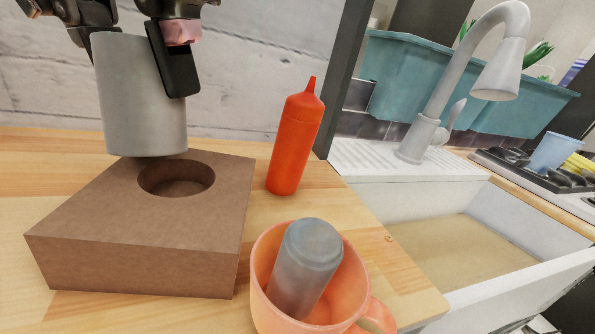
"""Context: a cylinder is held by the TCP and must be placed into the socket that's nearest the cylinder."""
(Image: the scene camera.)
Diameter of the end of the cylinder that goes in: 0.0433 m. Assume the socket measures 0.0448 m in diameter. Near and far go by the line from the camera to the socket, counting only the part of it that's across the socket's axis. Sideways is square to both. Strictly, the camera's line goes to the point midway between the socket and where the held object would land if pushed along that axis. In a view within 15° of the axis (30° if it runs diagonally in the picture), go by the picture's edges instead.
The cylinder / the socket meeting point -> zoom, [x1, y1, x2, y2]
[50, 0, 290, 240]
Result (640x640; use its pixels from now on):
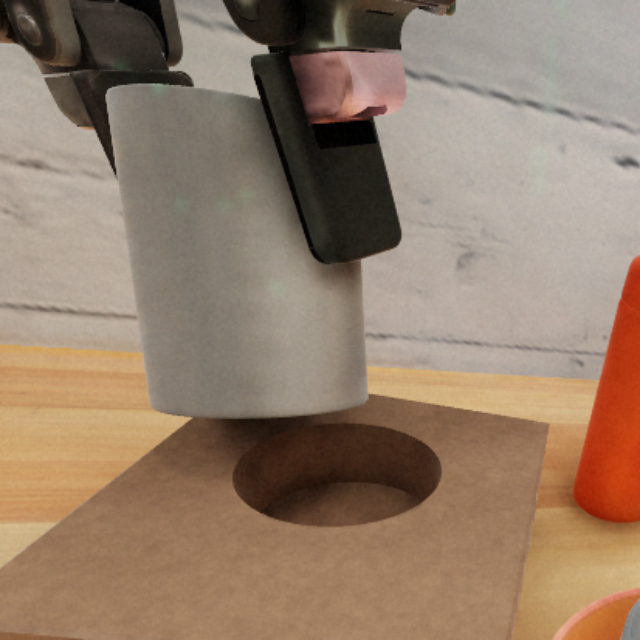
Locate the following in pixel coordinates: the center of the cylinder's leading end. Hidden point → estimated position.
(267, 401)
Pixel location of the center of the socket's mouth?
(344, 468)
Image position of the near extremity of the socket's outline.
(352, 525)
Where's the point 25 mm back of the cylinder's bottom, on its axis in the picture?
(257, 294)
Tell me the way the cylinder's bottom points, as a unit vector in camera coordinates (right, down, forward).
[-0.05, 0.97, 0.23]
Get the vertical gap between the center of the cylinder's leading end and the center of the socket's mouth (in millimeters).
11.6
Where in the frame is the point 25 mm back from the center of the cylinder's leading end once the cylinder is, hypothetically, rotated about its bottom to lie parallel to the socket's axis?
(258, 300)
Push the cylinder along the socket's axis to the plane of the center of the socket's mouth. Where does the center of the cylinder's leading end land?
(271, 443)
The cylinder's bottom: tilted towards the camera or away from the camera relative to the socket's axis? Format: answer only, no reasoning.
towards
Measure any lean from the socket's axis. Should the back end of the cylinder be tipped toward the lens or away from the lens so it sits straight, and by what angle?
Toward the lens, 19°
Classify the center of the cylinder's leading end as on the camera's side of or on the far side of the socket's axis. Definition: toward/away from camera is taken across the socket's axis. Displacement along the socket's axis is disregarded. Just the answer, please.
far side
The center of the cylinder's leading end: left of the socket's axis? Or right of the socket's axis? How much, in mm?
15.0 mm left
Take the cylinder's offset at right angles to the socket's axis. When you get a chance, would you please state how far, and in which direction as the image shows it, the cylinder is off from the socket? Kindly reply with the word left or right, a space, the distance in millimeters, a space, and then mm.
left 15.0 mm
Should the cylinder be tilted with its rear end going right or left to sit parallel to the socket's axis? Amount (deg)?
1° right
